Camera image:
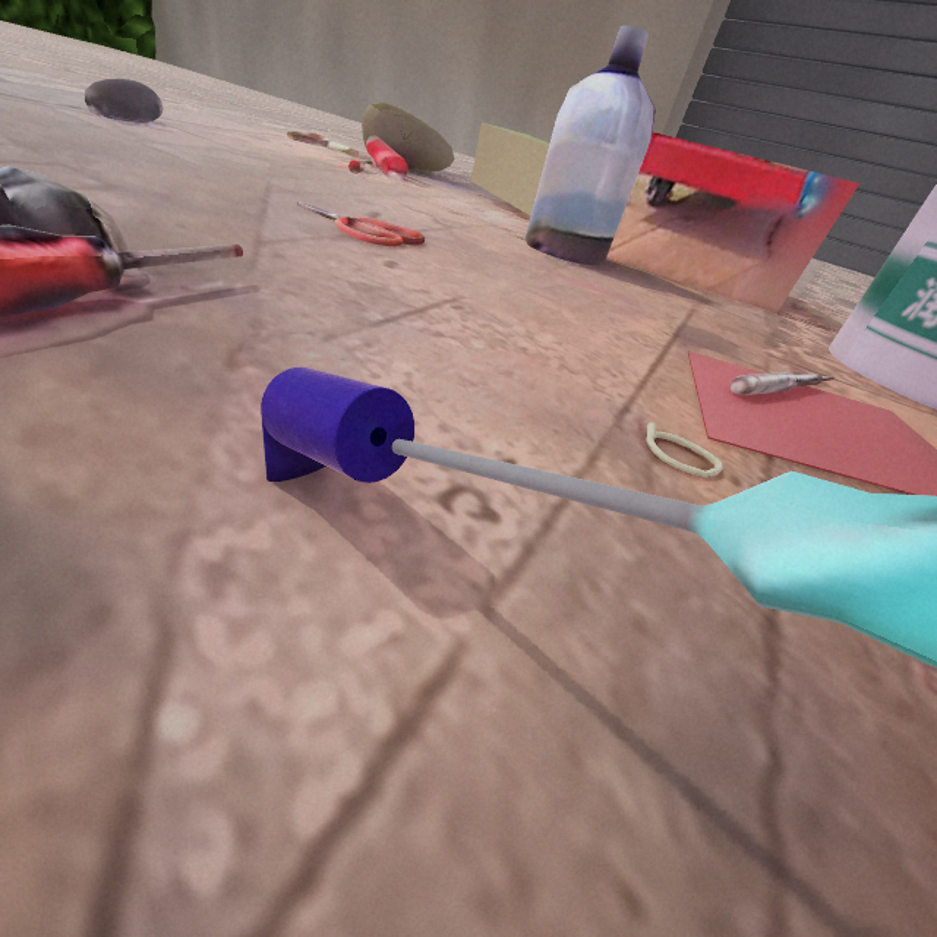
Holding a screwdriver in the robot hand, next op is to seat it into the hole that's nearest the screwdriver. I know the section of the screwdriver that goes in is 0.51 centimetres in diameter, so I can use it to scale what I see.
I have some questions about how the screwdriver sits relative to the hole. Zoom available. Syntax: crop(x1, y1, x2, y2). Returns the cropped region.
crop(310, 360, 460, 510)
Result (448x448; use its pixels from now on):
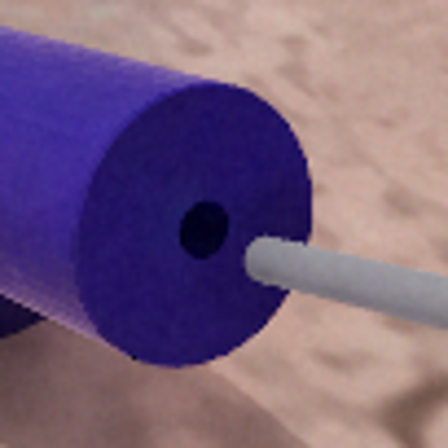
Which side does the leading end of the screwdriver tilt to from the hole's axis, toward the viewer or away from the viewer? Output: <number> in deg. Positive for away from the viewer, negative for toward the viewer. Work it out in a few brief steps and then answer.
If it were straight, the screwdriver would be seen about 42° from end-on
It's seen about 36° from end-on
Its rear end leans 42 - 36 = 6° toward the viewer, so its leading end points away from the viewer
=> +6
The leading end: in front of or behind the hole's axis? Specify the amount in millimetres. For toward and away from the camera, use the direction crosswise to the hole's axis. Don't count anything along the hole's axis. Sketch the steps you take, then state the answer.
Leading end at (263, 258), hole at (204, 229)
Gap along the axis ≈ 8.1 mm
Pushed straight in, it lands at (218, 242)
Its miss has a component of 17.7 px away from the viewer
Scale that way ≈ 6.83 px/mm
Offset = 17.7 / 6.83 = 2.6 mm
=> 2.6 mm behind
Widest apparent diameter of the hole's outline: 60 px
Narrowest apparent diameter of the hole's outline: 47 px
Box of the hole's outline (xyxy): [179, 199, 229, 259]
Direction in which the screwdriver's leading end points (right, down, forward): [-0.70, -0.18, 0.70]
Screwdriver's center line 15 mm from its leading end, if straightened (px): (355, 293)
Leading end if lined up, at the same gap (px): (249, 246)
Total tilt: 7°
